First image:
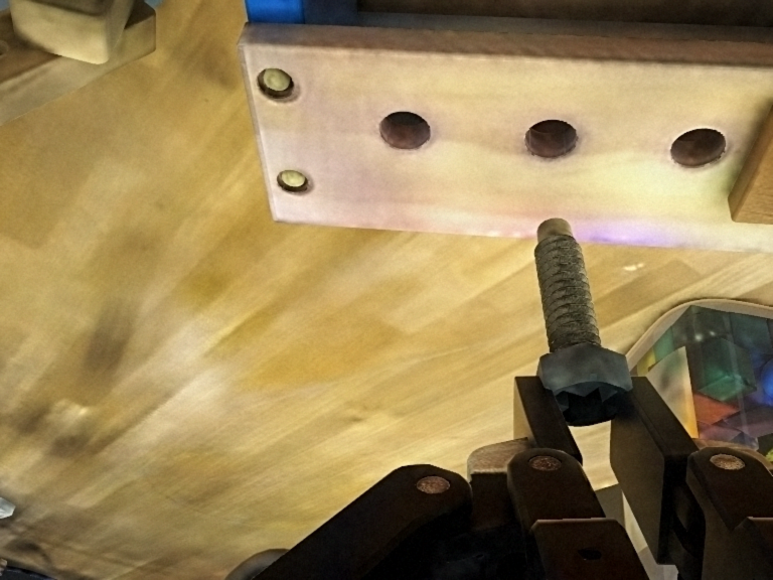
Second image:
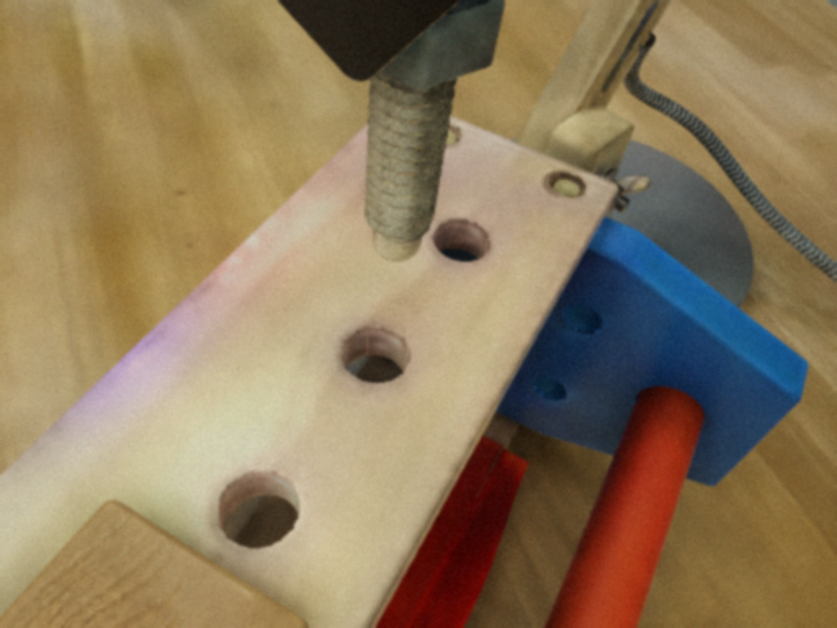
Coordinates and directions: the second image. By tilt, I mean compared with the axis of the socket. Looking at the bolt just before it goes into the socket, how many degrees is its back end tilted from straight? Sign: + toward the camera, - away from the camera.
+6°
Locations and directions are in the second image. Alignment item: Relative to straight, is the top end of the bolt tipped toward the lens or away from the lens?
The top end is tipped 6° toward the lens.
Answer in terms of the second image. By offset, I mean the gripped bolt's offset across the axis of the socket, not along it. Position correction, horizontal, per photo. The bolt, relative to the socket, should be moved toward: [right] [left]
Left
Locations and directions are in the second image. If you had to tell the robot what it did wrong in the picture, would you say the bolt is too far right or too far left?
I'd say it's too far right.
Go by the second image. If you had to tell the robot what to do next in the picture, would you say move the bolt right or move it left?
I'd say move it left.
